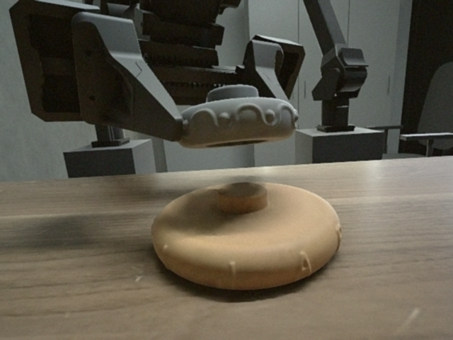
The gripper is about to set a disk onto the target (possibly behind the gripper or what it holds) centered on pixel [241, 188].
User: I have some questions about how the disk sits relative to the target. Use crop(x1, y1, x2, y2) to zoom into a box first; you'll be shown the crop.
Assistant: crop(140, 50, 330, 240)
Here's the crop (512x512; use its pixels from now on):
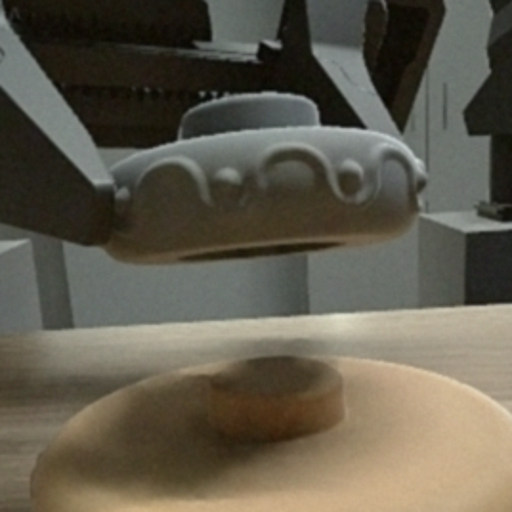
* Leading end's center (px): (260, 252)
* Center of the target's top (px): (274, 372)
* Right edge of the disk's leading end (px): (410, 237)
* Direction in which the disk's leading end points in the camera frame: [0.09, 1.00, 0.04]
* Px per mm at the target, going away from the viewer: 1.6
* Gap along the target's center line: 22.8 mm
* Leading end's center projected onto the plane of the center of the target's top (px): (267, 367)
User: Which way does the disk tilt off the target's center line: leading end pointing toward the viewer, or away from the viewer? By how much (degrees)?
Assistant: 11.7° toward
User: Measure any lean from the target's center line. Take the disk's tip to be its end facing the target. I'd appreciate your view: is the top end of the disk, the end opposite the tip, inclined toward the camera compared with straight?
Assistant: No
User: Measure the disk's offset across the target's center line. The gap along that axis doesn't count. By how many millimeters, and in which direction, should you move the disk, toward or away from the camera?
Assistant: 3.8 mm toward the camera
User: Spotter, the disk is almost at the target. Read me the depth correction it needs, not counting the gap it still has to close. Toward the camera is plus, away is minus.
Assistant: +3.8 mm
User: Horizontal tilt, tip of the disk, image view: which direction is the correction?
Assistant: Left
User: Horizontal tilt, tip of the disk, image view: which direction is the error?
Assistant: Right
